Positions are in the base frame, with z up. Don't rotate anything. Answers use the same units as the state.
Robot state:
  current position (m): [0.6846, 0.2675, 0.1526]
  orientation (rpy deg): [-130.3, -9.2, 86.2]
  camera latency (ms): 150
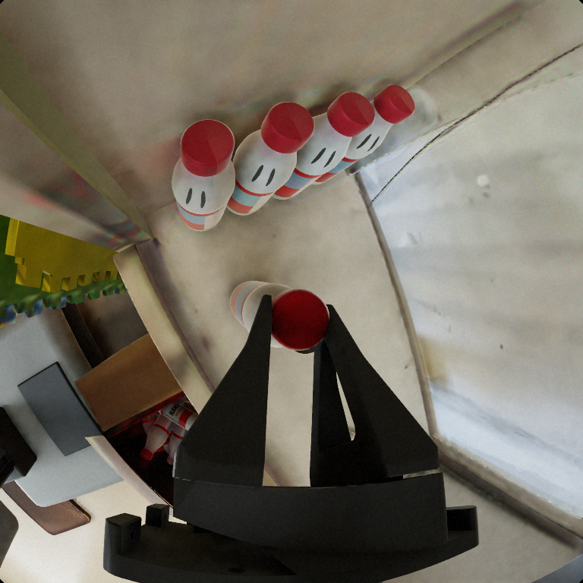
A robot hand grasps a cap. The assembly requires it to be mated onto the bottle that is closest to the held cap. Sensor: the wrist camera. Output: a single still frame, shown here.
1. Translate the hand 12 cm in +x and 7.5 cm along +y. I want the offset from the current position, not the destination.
[0.1200, 0.0750, 0.0000]
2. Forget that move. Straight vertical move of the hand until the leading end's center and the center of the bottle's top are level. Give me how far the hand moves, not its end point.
[0.0000, 0.0000, -0.0032]
